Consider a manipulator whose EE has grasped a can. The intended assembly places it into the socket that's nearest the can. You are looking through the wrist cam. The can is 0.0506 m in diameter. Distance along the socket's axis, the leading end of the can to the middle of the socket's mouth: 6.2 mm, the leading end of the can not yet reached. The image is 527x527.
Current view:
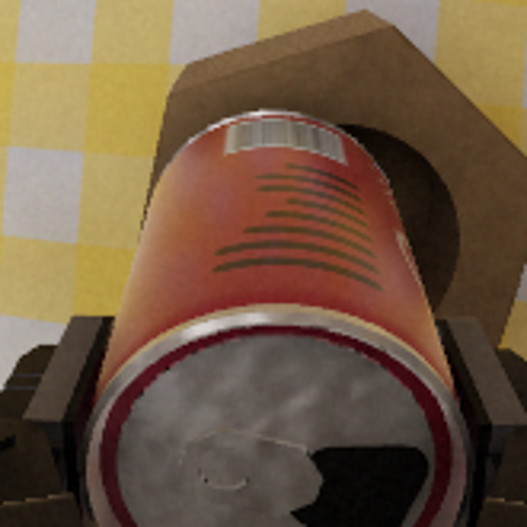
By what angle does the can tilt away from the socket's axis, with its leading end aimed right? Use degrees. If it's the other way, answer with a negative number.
+2
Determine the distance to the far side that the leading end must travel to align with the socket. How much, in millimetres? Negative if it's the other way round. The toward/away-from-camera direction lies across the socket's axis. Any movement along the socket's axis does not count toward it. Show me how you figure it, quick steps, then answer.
Leading end at (272, 227), socket at (337, 246)
Gap along the axis ≈ 6.2 mm
Pushed straight in, it lands at (272, 219)
Its miss has a component of 37.2 px to the near side
Scale that way ≈ 4.54 px/mm
Offset = 37.2 / 4.54 = 8.2 mm
Final answer: +8.2
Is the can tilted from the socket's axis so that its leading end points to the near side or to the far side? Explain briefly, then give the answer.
If it were straight, the can would be seen about 16° from end-on
It's seen about 23° from end-on
Its tail end leans 23 - 16 = 7° to the far side, so its leading end points to the near side
Final answer: near side
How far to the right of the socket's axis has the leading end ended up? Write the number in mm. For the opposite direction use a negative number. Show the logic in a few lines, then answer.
Leading end at (272, 227), socket at (337, 246)
Gap along the axis ≈ 6.2 mm
Pushed straight in, it lands at (272, 219)
Its miss has a component of 60.6 px left
Scale that way ≈ 4.74 px/mm
Offset = 60.6 / 4.74 = 12.8 mm
Final answer: -12.8
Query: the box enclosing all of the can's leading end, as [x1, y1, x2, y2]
[150, 108, 394, 335]
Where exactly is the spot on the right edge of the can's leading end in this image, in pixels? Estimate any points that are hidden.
(394, 209)
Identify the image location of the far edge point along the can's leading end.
(291, 333)
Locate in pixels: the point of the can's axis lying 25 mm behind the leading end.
(273, 281)
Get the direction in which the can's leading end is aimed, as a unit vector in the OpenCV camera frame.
[0.00, -0.41, 0.91]
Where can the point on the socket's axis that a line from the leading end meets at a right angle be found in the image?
(340, 255)
